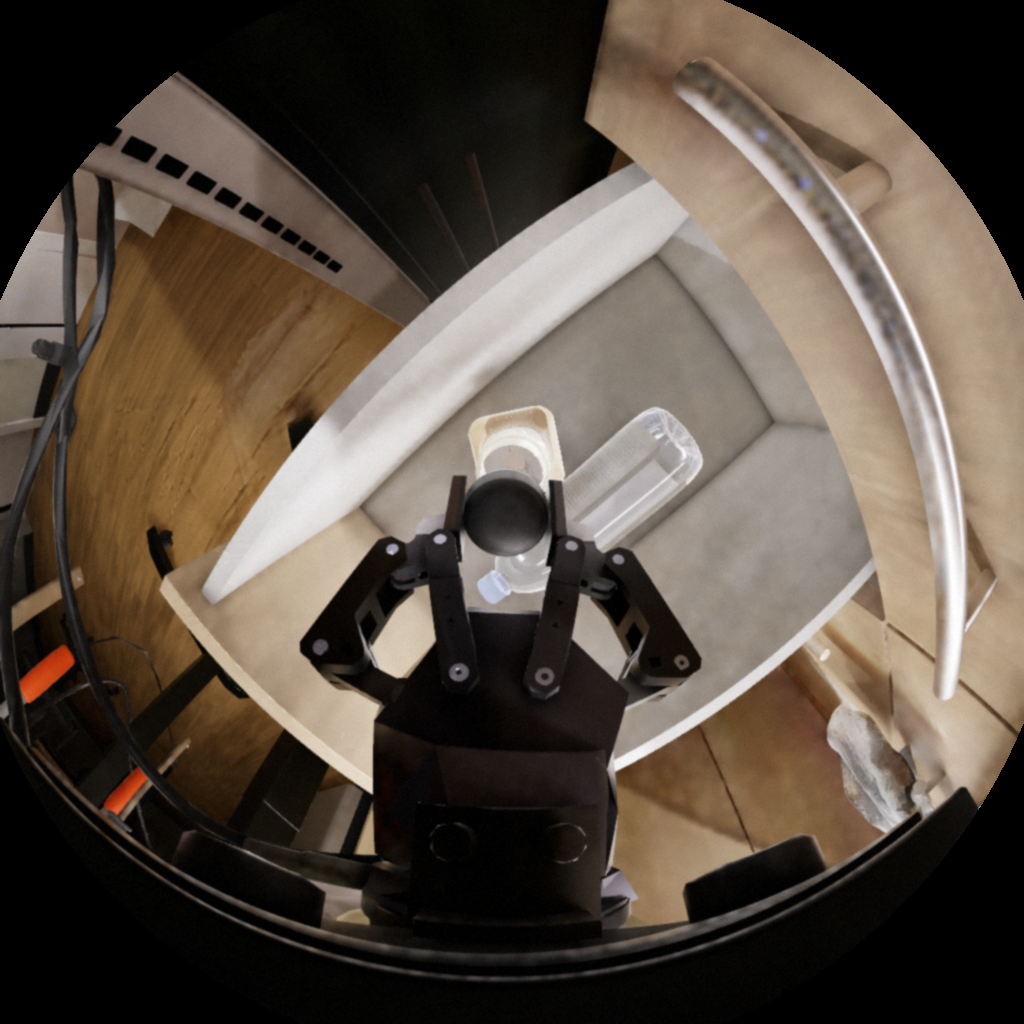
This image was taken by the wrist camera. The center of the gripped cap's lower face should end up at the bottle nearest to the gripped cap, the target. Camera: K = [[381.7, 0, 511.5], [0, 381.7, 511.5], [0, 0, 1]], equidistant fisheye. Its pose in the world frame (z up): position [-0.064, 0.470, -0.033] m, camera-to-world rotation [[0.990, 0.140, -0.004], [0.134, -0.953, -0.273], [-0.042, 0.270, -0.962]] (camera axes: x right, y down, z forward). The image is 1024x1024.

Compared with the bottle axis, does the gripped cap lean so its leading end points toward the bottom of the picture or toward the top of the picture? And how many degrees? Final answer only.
up, 6°
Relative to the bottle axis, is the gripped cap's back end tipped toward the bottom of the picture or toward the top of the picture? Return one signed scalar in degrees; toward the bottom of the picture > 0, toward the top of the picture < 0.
6
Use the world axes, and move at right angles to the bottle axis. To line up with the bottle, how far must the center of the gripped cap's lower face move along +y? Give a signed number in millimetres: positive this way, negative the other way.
15
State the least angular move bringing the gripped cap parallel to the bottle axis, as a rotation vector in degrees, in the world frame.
[-5, -4, 0]
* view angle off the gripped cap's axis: 21°
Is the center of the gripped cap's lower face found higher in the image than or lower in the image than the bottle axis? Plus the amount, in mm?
lower, 15 mm
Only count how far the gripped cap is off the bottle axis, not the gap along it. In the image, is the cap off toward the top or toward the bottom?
Bottom
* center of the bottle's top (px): [511, 476]
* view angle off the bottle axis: 11°
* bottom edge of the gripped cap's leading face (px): [506, 544]
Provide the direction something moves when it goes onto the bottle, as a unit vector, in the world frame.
[0.00, 0.00, -1.00]
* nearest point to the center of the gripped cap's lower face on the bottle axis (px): [511, 477]
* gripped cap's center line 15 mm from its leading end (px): [505, 519]
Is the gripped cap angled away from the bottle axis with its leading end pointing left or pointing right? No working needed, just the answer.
left
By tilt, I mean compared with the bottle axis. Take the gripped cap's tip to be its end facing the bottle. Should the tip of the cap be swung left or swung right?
It should be swung right.
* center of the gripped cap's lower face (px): [505, 507]
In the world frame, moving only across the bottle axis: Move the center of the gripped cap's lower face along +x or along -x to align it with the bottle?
+x
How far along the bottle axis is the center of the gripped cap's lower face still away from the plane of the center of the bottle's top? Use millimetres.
Can't tell exactly from nearly end-on: probably 0 to 8 mm. A look from the side would settle it.
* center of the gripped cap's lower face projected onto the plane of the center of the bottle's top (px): [506, 506]
